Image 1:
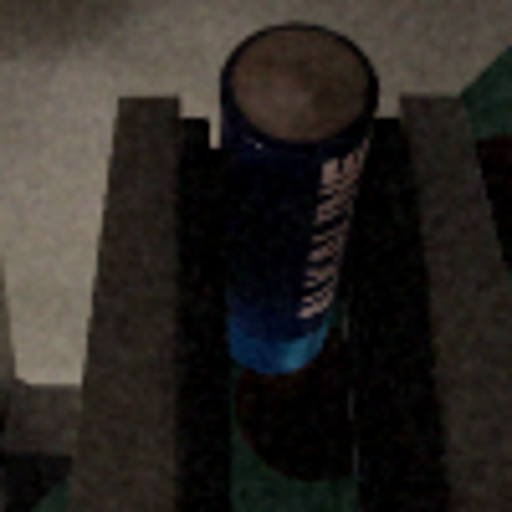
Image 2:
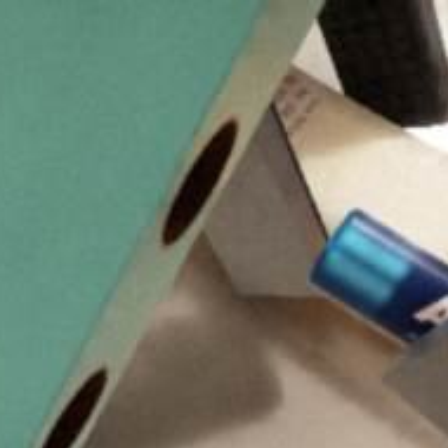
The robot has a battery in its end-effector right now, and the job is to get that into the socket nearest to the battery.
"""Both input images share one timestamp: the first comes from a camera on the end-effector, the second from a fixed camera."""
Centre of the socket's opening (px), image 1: x=315, y=402
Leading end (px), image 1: x=273, y=325
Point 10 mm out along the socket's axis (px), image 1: x=322, y=377
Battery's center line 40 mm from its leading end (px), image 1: x=297, y=108
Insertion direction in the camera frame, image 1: [-0.03, 0.28, 0.96]
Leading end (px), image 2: x=328, y=243
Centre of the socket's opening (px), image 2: x=200, y=184
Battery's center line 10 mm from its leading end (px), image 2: x=400, y=288
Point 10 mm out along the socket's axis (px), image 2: x=274, y=227
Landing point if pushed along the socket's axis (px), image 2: x=216, y=177
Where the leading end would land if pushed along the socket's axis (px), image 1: x=267, y=370
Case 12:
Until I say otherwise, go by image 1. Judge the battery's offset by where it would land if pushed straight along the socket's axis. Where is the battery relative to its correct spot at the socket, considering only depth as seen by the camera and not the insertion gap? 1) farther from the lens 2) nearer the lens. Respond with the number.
1
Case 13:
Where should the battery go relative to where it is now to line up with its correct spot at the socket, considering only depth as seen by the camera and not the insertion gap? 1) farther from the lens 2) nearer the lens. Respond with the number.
2
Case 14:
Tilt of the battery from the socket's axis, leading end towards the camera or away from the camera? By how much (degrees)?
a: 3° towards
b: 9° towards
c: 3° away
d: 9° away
a
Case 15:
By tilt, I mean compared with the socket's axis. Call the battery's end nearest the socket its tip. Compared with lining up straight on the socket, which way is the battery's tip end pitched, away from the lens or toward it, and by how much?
Toward the lens, 3°
